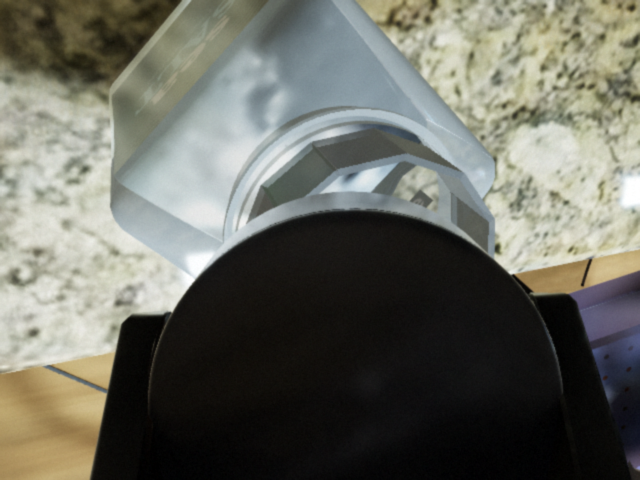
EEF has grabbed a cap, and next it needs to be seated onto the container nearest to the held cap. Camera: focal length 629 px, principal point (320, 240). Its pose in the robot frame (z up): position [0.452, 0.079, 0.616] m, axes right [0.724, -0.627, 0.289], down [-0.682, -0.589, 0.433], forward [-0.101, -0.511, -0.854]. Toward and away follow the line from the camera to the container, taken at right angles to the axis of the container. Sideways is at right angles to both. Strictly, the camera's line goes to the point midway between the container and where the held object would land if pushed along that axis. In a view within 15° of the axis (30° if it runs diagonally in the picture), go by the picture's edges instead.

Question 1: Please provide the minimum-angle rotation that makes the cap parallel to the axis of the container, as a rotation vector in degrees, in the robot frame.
[24, 2, 0]
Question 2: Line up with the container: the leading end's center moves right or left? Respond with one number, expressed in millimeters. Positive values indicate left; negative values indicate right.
-12.9
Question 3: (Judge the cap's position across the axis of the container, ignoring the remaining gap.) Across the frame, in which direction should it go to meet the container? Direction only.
right
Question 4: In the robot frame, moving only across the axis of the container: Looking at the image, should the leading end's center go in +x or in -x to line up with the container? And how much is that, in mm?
11.8 mm +x
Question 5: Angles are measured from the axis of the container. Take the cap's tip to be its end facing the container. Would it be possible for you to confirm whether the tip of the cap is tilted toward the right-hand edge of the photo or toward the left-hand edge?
It is tilted toward the right-hand edge.
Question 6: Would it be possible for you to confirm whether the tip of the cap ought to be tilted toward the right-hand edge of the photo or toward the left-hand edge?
It ought to be tilted toward the left-hand edge.
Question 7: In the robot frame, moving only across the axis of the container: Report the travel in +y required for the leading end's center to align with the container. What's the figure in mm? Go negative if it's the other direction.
-6.9
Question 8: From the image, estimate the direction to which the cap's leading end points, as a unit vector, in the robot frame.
[0.04, -0.40, -0.92]
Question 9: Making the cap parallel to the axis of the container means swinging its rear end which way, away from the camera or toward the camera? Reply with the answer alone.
away
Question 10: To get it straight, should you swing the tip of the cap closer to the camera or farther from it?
closer
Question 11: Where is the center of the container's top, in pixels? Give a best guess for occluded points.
(381, 277)
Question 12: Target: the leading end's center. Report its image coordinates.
(349, 362)
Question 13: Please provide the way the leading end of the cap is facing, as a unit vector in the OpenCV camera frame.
[0.01, -0.19, 0.98]
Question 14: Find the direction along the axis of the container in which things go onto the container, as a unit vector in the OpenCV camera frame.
[-0.29, -0.43, 0.85]
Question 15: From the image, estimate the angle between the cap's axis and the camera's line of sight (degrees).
22
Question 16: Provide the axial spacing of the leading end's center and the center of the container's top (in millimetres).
19.9
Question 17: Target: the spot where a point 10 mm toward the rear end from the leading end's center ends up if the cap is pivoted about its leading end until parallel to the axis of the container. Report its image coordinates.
(371, 403)
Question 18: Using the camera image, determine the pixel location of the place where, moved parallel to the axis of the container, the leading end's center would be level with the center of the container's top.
(314, 299)
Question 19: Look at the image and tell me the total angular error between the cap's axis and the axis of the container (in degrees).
24
